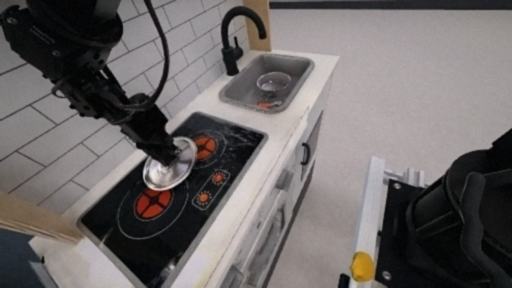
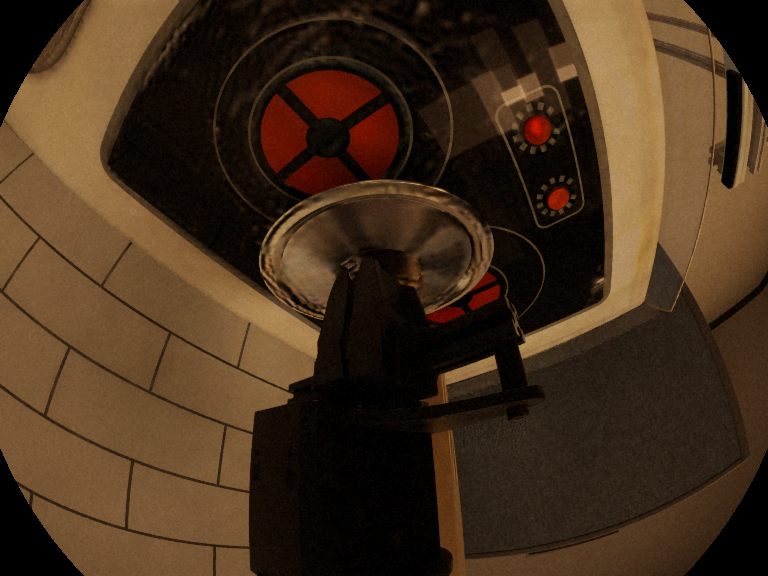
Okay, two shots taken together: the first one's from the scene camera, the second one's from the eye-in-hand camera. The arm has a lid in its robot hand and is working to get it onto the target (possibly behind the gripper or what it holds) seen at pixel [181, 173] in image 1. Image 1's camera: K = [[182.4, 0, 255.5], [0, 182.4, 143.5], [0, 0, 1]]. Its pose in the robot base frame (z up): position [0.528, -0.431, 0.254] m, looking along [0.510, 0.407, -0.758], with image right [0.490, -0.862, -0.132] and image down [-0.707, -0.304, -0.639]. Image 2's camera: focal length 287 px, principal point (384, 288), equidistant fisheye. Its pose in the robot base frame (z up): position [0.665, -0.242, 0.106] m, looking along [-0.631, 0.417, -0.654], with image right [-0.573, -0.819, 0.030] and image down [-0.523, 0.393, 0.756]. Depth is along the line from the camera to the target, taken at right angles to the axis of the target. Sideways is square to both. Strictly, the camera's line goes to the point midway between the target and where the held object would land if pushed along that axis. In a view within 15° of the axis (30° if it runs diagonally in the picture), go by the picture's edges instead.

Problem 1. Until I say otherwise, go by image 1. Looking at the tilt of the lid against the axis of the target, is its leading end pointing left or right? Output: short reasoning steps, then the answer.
Leading end at (171, 162)
10 mm back along its center line: (167, 159)
If it were straight, that would be at (168, 158)
The difference has a component of 1.1 px left
At about 0.66 px/mm, that's 1.1 / 0.66 = 1.7 mm
Its back end leans asin(1.7 / 10) = 10° that way, so its leading end points right
So: right

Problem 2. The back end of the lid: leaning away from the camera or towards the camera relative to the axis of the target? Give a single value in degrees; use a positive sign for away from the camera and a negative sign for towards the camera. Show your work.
If it were straight, the lid would be seen about 47° from end-on
It's seen about 47° from end-on
Its back end leans 47 - 47 = 0°
So: 0

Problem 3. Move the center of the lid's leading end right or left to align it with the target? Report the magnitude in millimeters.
right, 1.2 mm

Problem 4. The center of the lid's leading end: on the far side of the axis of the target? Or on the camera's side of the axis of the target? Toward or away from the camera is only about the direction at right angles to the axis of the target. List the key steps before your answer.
Image 1: leading end at (171, 162), target at (181, 173)
Image 2: leading end at (378, 270), target at (419, 233)
Let g be the gap along the axis, d the offset away from image 1's camera, and s the offset to the right in image 1
s ≈ -1.2 mm
In image 1 it looks 25.3 mm out along the axis: 0.67 g + 0.74 d = 25.3
In image 2 it looks -20.4 mm across the axis (right is positive): -0.99 d - 0.11 s = -20.4
Solving: g = 14.9 mm, d = 20.7 mm
So: far side
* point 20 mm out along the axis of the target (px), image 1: (176, 166)
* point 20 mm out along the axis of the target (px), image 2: (425, 264)
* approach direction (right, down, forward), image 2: [-0.03, -0.76, 0.65]
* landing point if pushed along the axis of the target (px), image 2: (377, 247)
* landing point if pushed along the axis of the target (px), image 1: (175, 166)

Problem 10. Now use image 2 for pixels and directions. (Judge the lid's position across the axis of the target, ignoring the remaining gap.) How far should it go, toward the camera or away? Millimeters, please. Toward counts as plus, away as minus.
+5.8 mm

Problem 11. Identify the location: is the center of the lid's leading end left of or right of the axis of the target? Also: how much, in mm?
left, 19.8 mm

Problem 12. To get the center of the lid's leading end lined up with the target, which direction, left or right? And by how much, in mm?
right, 19.8 mm

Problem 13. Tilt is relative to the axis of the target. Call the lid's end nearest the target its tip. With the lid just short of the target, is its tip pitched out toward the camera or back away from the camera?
Out toward the camera

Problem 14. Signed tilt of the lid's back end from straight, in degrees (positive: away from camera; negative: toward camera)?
+10°
